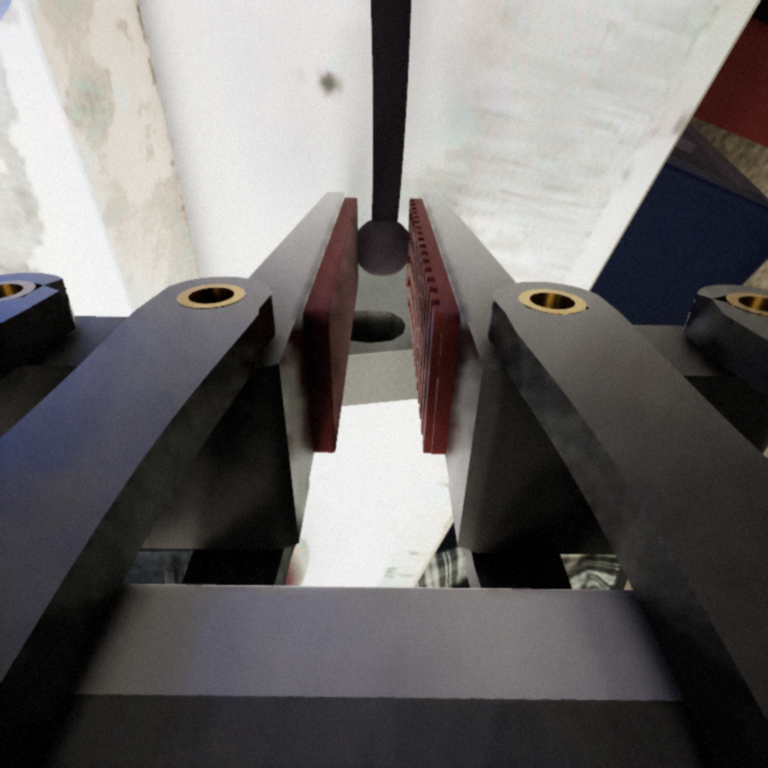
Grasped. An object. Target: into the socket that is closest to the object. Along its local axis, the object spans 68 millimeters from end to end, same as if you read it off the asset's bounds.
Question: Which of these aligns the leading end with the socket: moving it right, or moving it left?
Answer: left

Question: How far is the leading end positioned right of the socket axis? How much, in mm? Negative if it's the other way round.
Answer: 3.4
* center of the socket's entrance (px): (369, 325)
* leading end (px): (382, 275)
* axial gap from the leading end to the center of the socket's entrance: 13.4 mm
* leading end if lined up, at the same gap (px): (369, 281)
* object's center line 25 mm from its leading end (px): (383, 171)
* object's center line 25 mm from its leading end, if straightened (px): (382, 173)
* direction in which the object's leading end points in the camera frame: [-0.01, 0.80, 0.60]

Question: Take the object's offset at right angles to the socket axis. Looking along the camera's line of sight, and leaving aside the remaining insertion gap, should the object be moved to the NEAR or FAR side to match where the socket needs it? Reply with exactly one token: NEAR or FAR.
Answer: NEAR

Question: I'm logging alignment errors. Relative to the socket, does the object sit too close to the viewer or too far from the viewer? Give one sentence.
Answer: It sits too far from the viewer.

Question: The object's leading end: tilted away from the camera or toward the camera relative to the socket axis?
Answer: toward
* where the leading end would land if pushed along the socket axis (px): (382, 319)
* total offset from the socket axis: 4.6 mm
